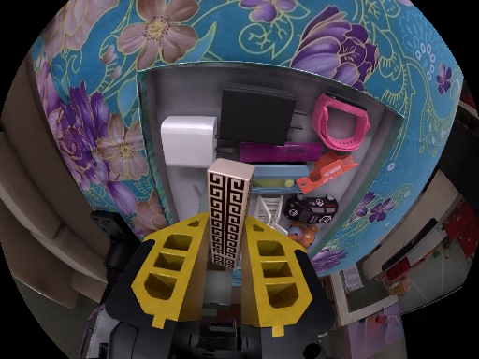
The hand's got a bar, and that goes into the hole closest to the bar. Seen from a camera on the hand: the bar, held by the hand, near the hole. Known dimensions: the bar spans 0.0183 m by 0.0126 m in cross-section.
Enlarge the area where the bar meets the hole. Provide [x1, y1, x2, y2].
[190, 190, 300, 300]
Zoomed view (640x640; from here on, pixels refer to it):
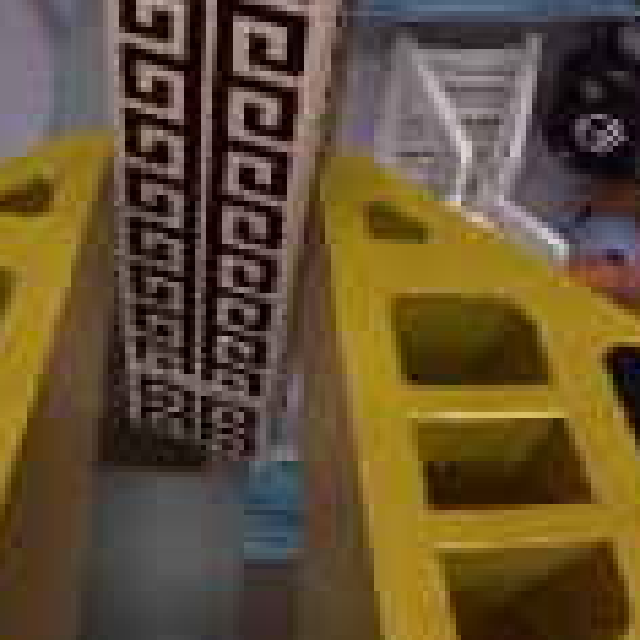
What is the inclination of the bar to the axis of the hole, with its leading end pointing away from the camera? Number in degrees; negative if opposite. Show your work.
Leading end at (210,407)
50 mm back along its center line: (224,152)
If it were straight, that would be at (223,190)
The difference has a component of 39.9 px away from the camera
At about 8.95 px/mm, that's 39.9 / 8.95 = 4.5 mm
Its tail end leans asin(4.5 / 50) = 5° that way, so its leading end points toward the camera
=> -5
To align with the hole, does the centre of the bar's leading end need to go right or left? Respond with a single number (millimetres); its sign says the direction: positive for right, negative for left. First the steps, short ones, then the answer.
Leading end at (210,407), hole at (129,413)
Gap along the axis ≈ 1.6 mm
Pushed straight in, it lands at (210,411)
Its miss has a component of 80.6 px right
Scale that way ≈ 7.69 px/mm
Offset = 80.6 / 7.69 = 10.5 mm
=> -10.5
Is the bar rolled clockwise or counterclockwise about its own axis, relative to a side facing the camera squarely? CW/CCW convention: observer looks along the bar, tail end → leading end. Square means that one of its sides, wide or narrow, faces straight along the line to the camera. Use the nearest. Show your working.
Across its leading end, its midline runs from (146,386) to (276,427)
Square to the camera, that would run from (141,402) to (279,410)
So it's rolled about 17° clockwise
=> clockwise
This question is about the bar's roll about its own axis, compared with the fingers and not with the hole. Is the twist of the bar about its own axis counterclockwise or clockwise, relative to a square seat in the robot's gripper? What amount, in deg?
16 deg clockwise
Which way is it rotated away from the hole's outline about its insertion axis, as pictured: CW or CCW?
CW
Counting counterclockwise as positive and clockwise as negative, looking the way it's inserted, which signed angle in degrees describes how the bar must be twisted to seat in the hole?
15°
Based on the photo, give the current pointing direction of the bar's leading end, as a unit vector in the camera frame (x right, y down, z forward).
[-0.08, 0.82, 0.57]
